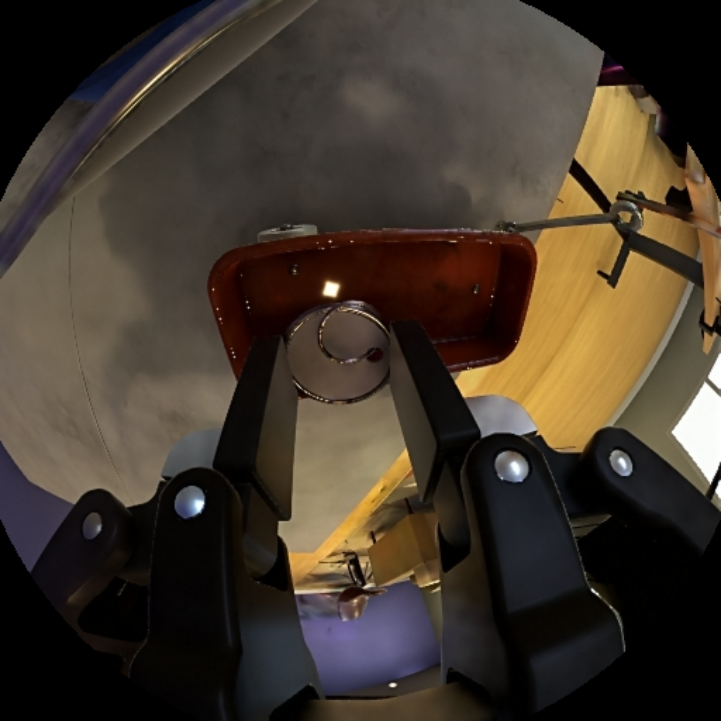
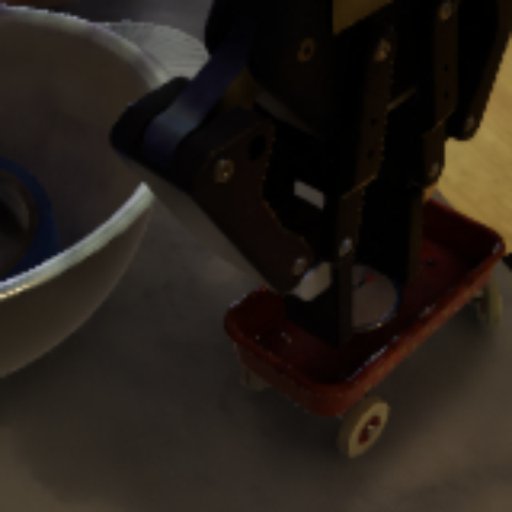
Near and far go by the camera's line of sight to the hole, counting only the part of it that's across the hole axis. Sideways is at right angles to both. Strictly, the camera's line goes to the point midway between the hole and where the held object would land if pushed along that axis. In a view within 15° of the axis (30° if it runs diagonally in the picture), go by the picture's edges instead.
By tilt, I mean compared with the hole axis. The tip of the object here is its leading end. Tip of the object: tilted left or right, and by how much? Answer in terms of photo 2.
Right by 4°
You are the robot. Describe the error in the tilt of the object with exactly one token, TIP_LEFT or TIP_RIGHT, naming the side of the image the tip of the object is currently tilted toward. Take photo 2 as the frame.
TIP_RIGHT
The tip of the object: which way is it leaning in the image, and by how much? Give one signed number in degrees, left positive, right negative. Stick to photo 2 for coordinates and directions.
-4°
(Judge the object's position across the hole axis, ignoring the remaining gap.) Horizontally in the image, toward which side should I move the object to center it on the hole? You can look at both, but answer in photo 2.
The right.
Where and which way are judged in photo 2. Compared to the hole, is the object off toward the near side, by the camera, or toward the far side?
Toward the near side, 17.2 mm.
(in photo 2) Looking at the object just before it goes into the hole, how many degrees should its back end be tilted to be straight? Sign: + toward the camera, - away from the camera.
-4°
